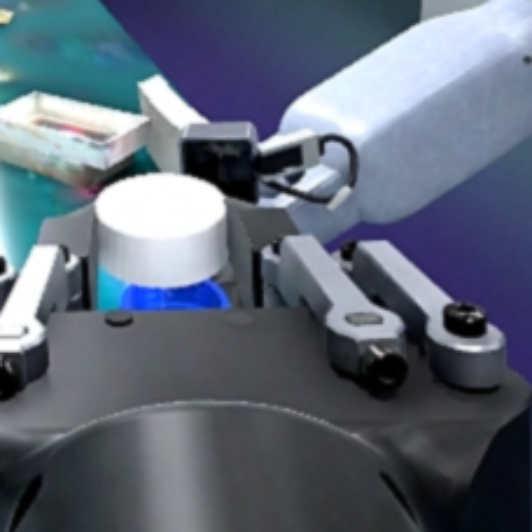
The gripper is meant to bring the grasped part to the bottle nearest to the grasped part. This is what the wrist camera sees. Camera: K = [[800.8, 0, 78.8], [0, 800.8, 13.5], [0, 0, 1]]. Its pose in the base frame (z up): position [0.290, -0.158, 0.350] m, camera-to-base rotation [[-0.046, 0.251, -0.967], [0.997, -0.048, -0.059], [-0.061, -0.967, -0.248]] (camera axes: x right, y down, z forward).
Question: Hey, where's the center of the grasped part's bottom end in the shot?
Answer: [162, 251]

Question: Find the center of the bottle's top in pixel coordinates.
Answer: [174, 301]

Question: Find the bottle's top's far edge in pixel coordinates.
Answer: [172, 271]

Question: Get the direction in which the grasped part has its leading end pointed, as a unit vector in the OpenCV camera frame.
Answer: [0.06, 0.97, 0.23]

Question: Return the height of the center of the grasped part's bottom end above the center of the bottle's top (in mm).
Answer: 14.5

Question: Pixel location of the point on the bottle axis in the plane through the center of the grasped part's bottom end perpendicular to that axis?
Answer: [172, 255]

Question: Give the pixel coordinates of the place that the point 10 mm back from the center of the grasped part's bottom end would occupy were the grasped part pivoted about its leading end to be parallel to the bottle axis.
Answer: [160, 218]

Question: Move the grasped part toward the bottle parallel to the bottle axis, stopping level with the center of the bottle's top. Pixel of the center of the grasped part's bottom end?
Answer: [164, 296]

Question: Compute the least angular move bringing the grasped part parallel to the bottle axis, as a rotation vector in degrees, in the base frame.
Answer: [0, 1, 0]

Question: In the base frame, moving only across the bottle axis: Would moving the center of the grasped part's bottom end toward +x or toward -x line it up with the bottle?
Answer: +x

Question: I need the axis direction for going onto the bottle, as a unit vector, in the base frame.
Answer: [0.00, 0.00, -1.00]

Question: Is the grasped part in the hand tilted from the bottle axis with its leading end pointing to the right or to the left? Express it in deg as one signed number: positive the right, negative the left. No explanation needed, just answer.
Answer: 0

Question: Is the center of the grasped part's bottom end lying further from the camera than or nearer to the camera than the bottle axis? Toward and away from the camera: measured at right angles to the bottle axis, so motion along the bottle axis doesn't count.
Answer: Further

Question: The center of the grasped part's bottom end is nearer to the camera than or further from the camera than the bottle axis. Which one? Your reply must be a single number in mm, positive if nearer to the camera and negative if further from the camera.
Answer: -2.2
